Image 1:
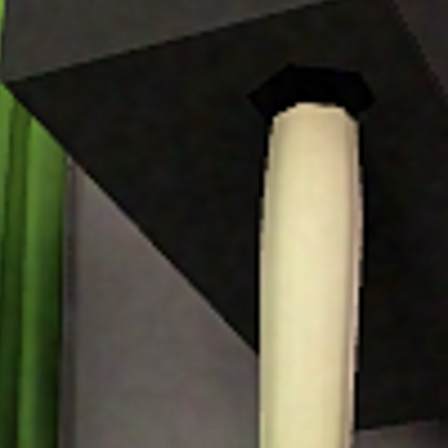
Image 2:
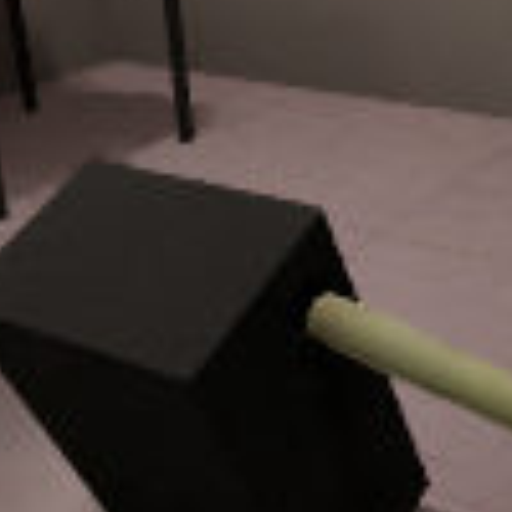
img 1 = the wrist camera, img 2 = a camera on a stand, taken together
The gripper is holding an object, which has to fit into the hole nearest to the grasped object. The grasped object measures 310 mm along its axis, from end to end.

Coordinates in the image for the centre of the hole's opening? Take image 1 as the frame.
(314, 102)
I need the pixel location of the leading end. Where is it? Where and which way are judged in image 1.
(315, 105)
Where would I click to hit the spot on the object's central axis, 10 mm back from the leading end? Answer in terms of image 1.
(311, 237)
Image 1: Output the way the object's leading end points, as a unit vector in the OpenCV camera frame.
[0.03, -0.99, 0.17]
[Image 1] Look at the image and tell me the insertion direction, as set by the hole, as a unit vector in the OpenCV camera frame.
[0.03, -0.94, 0.34]
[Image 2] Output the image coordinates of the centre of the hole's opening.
(310, 309)
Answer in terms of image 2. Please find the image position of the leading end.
(311, 309)
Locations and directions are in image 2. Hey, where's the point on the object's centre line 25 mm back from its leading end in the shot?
(480, 388)
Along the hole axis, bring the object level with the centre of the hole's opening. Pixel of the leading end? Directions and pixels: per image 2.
(310, 309)
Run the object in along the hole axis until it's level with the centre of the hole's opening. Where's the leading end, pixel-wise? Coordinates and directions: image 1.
(315, 102)
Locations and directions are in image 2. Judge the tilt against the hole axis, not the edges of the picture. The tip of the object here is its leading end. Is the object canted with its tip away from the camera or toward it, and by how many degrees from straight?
Tip toward the camera, 6°
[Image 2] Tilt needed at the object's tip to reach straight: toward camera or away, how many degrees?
Away, 6°
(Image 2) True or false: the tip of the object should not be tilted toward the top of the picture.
True
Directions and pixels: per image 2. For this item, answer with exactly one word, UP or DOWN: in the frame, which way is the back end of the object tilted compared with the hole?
DOWN
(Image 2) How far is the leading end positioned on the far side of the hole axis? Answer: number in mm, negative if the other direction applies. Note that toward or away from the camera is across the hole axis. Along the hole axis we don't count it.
0.0
